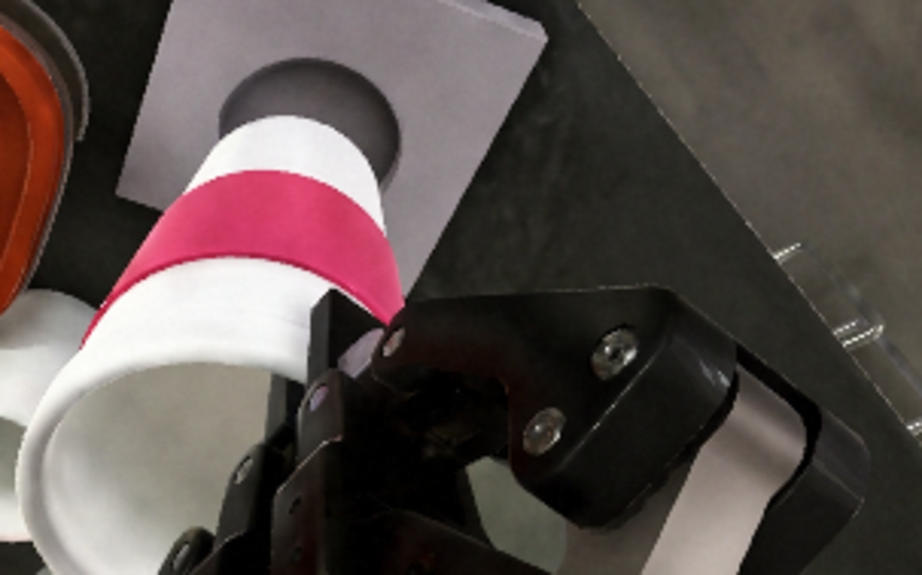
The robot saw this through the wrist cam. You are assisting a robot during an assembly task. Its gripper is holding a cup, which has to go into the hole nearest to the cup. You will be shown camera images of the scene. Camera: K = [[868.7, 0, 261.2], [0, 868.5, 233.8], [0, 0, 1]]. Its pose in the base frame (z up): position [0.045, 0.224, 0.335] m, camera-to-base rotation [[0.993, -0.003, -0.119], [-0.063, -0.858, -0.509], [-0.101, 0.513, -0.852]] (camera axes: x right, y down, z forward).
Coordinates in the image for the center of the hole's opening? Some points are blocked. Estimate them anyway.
(306, 148)
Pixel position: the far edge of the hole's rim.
(294, 227)
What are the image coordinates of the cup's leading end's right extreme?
(377, 214)
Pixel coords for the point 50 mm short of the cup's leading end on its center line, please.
(273, 266)
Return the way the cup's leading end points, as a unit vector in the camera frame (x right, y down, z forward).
[0.11, -0.45, 0.88]
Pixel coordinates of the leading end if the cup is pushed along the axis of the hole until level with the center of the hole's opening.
(293, 163)
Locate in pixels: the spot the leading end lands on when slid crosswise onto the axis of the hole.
(301, 184)
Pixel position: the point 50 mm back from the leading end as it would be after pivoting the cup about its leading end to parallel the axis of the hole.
(275, 275)
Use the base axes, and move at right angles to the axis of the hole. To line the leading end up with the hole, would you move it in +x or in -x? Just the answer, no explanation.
+x
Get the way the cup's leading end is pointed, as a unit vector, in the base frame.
[0.01, -0.07, -1.00]
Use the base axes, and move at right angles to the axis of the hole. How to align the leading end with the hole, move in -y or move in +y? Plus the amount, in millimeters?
+y, 6.9 mm
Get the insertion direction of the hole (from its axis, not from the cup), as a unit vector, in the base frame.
[0.00, 0.00, -1.00]
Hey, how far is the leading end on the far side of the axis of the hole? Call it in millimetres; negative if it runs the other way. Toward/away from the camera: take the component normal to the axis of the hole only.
7.7
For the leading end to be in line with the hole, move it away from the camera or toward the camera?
toward
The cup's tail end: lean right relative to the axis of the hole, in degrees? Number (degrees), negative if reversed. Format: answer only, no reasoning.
-1
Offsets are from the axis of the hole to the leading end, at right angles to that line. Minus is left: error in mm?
-4.3 mm
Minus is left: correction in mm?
4.3 mm
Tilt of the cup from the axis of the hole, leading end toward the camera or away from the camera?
away
